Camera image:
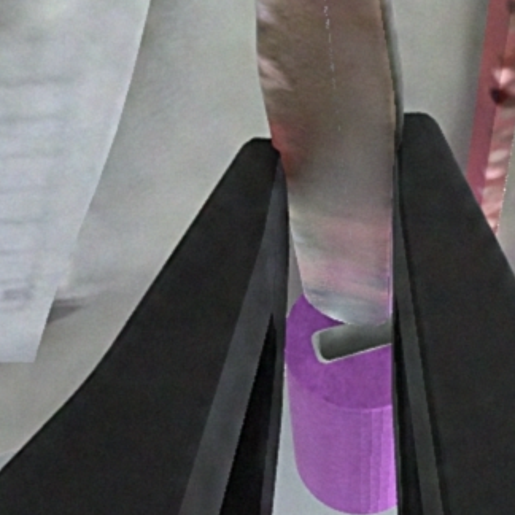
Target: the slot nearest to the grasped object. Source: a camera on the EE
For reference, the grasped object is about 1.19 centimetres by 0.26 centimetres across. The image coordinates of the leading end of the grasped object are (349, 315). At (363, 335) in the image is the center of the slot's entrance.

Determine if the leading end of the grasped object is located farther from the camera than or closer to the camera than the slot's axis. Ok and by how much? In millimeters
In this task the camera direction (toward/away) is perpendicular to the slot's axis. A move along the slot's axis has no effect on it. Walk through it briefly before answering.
Leading end at (349, 315), slot at (363, 335)
Gap along the axis ≈ 12.9 mm
Pushed straight in, it lands at (349, 359)
Its miss has a component of 23.8 px closer to the camera
Scale that way ≈ 5.84 px/mm
Offset = 23.8 / 5.84 = 4.1 mm
Answer: 4.1 mm closer
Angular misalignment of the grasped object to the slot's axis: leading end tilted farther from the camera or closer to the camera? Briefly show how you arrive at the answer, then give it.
Leading end at (349, 315)
50 mm back along its center line: (341, 208)
If it were straight, that would be at (347, 75)
The difference has a component of 116.9 px closer to the camera
At about 7.47 px/mm, that's 116.9 / 7.47 = 15.6 mm
Its back end leans asin(15.6 / 50) = 18° that way, so its leading end points farther from the camera
Answer: Farther
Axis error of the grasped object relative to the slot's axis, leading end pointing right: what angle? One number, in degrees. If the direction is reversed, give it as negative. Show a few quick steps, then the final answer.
Leading end at (349, 315)
50 mm back along its center line: (341, 208)
If it were straight, that would be at (347, 75)
The difference has a component of 4.7 px left
At about 9.74 px/mm, that's 4.7 / 9.74 = 0.5 mm
Its back end leans asin(0.5 / 50) = 1° that way, so its leading end points right
Answer: +1
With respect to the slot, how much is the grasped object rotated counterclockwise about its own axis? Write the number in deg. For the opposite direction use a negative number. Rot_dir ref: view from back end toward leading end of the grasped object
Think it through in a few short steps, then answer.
Across its leading end, its midline runs from (328, 309) to (370, 321)
Matched to the slot, that would run from (328, 322) to (370, 308)
So it's rolled about 34° clockwise
Answer: -34
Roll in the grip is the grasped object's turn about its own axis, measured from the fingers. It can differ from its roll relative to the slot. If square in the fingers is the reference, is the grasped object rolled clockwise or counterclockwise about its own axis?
Clockwise
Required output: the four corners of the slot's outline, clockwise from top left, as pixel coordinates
(313, 333), (402, 309), (412, 336), (322, 362)
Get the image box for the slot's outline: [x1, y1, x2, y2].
[313, 309, 412, 362]
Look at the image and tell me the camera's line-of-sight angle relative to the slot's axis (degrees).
29
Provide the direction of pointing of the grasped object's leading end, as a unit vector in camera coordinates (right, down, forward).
[-0.02, 0.38, 0.92]
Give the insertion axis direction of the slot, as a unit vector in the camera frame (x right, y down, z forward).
[-0.03, 0.65, 0.76]
